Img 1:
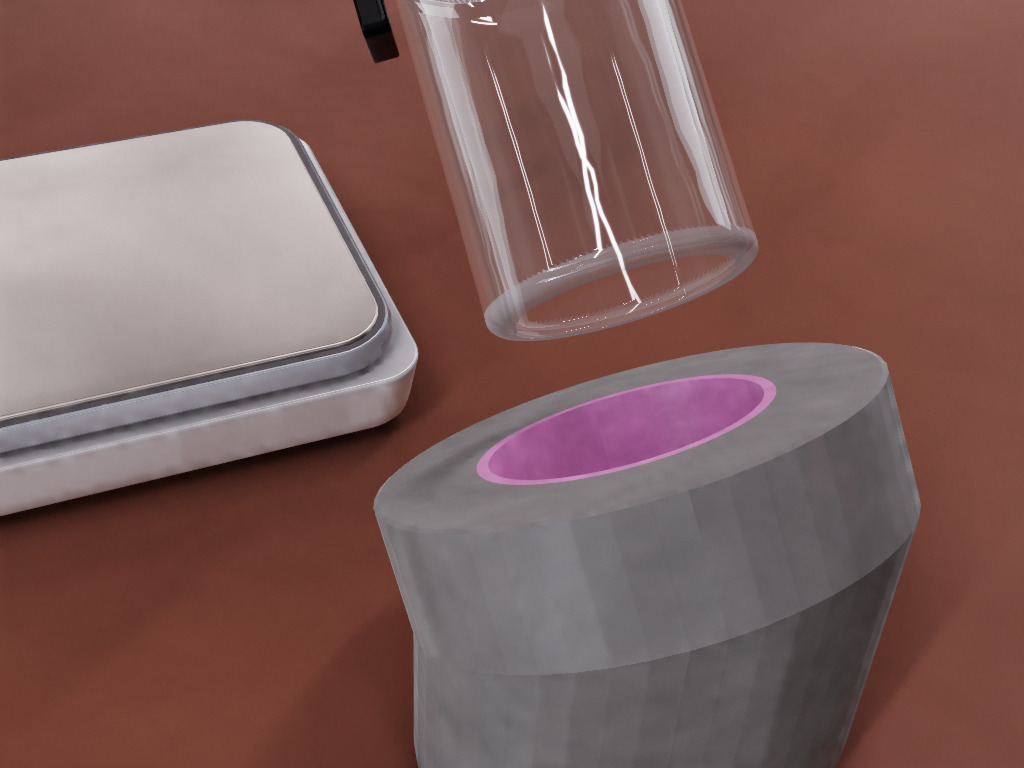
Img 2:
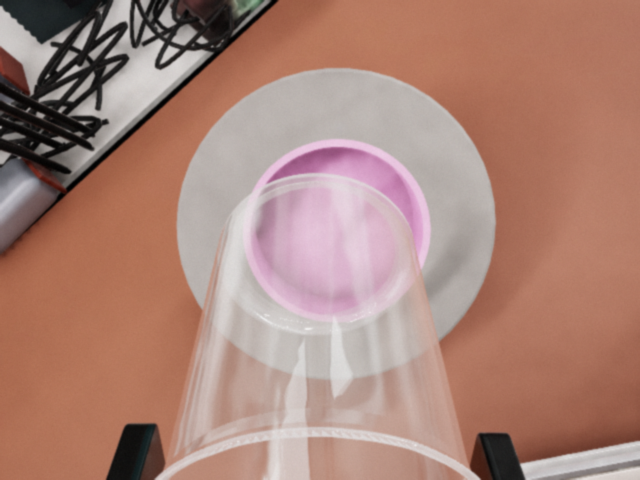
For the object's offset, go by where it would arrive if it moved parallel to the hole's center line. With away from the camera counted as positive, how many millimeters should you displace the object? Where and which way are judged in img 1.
-1.3 mm
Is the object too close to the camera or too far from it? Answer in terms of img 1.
Too far
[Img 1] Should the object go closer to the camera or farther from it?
Closer
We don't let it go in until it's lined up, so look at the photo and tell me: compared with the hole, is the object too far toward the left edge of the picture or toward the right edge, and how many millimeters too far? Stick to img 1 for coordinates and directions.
Toward the right edge, 8.3 mm
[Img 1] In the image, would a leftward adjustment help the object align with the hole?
Yes
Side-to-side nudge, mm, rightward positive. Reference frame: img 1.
-8.3 mm
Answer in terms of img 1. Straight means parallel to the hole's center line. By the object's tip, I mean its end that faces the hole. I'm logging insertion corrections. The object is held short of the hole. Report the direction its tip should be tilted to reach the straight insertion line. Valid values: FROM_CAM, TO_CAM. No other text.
FROM_CAM
